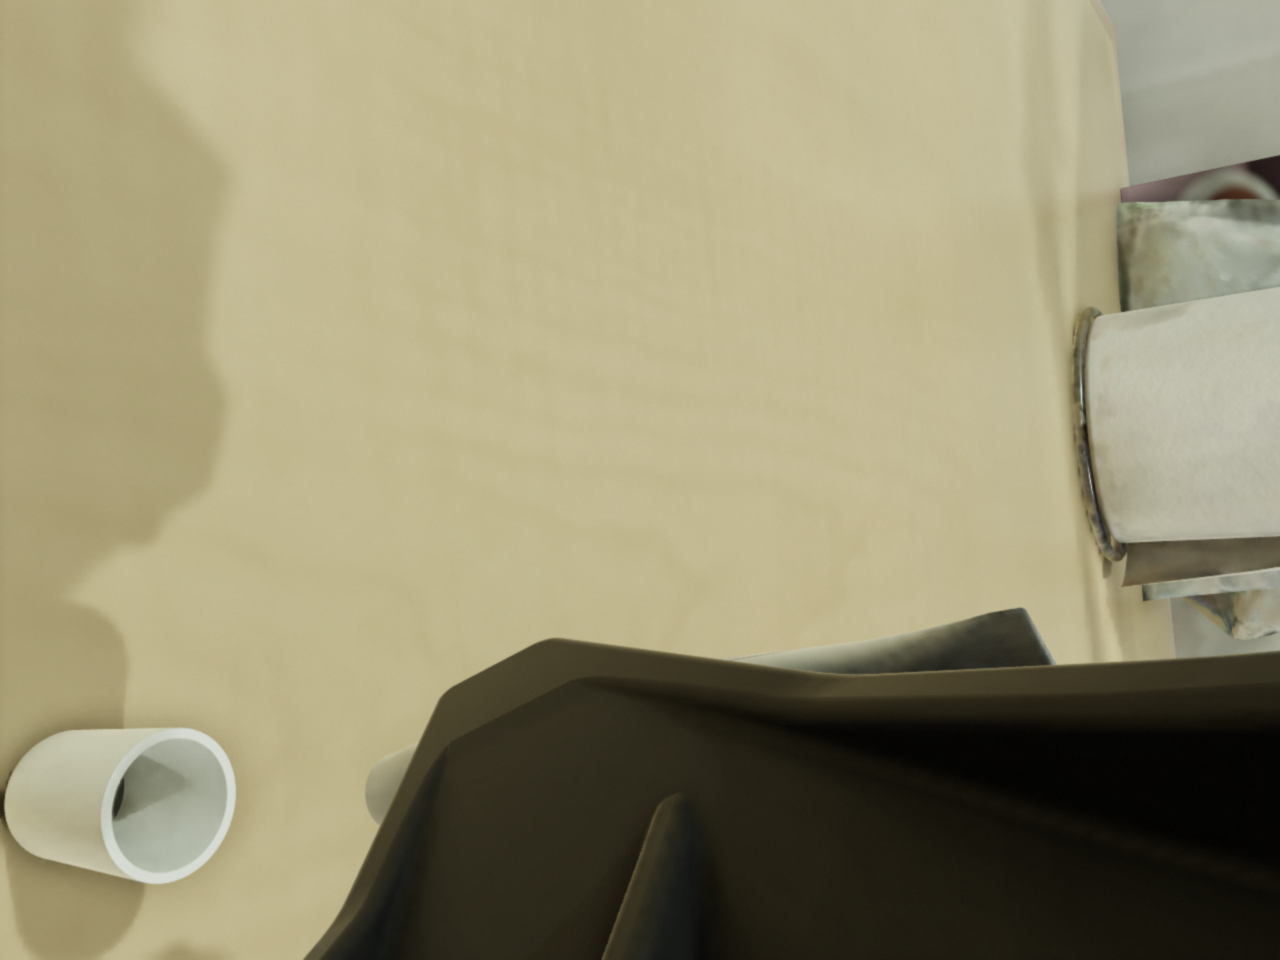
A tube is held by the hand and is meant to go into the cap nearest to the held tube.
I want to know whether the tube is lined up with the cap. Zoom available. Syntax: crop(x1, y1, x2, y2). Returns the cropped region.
crop(80, 480, 560, 960)
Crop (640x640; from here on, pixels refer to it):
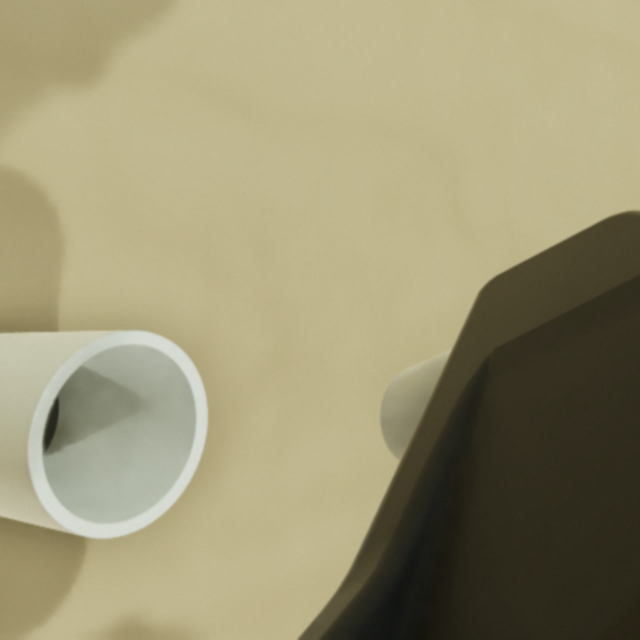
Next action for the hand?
Tilt the tube's rear end 8.2° toward the bottom of the picture, pivoting on its leading end. Move the tube 3.1 mm toward the bottom of the picture and 7.0 mm toward the viewer. Then slide it straight in.
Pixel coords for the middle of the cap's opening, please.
x=123, y=432
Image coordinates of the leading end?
x=410, y=417
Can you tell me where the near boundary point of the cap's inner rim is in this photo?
x=45, y=426
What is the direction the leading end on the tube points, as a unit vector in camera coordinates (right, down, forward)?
[-0.83, 0.23, 0.50]
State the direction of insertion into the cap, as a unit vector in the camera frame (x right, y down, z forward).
[-0.84, 0.09, 0.53]
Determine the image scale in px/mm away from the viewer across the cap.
11.5
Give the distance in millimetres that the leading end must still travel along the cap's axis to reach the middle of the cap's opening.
22.2 mm
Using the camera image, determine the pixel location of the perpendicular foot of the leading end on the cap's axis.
x=328, y=455
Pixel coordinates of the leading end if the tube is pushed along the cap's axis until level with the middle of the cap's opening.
x=208, y=399
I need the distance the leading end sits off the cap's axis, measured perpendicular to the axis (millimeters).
7.7 mm
